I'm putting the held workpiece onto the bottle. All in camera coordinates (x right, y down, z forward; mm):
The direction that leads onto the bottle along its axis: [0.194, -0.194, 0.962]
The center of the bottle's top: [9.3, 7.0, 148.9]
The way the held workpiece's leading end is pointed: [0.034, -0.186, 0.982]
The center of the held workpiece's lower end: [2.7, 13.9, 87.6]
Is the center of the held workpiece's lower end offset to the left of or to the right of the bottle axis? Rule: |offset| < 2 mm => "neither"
right

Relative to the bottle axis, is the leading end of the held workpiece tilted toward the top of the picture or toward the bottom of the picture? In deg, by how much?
1 deg down

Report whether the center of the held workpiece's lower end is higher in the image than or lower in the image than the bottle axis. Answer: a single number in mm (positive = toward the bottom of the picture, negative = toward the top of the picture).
-5.3

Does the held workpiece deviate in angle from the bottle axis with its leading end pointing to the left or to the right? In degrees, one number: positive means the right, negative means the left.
-9
